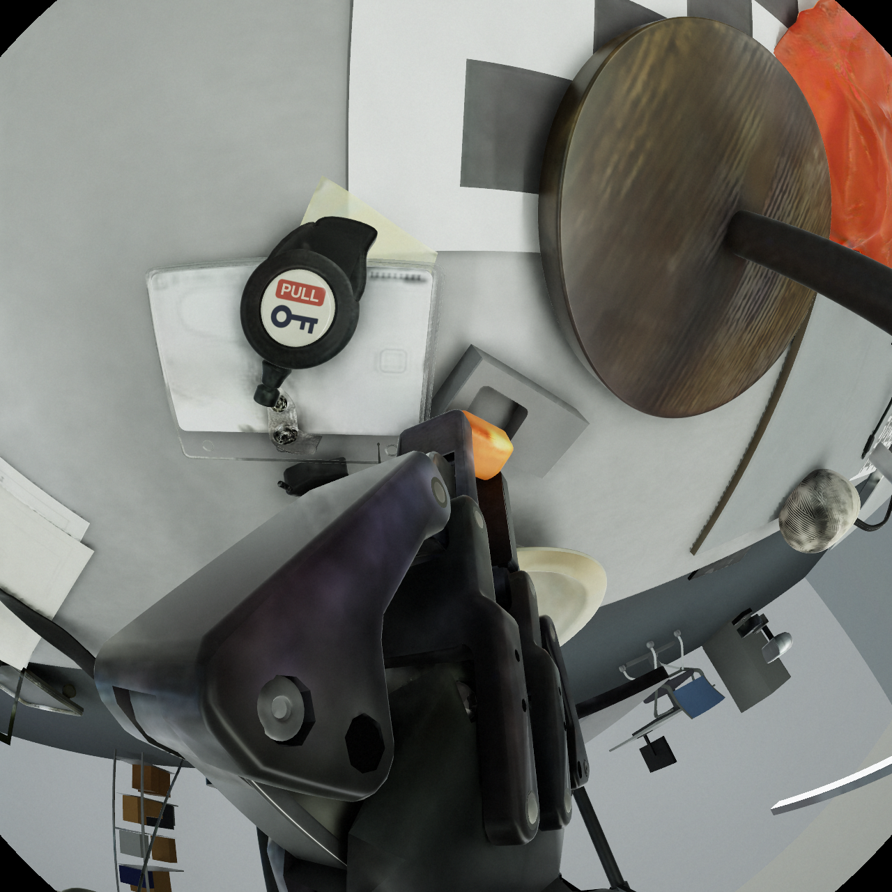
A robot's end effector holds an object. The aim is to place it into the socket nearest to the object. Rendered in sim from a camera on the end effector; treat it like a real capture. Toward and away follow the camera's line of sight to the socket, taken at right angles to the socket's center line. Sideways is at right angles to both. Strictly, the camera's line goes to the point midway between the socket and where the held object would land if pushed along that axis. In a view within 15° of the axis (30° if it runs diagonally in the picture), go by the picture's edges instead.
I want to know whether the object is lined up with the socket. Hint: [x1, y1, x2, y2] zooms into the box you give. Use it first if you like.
[350, 300, 570, 520]
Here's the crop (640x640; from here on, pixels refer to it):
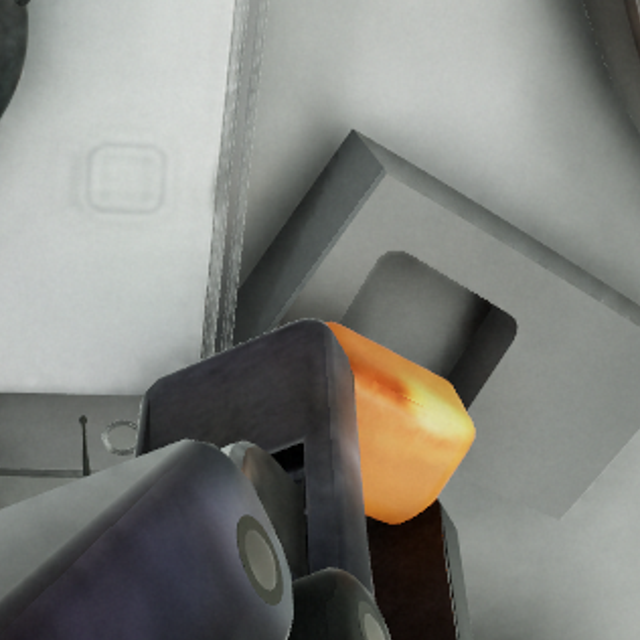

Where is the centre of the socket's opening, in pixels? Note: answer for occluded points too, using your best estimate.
(422,344)

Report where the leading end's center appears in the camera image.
(354,396)

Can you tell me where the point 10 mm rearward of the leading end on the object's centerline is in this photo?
(381,448)

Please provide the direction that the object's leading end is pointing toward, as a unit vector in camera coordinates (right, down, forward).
[-0.25, -0.59, 0.77]

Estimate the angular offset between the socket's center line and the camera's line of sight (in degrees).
40°

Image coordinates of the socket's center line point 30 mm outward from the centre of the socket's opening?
(523,503)

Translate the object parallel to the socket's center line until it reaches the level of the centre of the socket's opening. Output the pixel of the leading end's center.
(342,373)

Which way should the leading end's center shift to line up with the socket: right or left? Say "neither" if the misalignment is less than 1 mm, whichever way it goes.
right

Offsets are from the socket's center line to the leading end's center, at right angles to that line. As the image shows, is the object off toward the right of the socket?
No
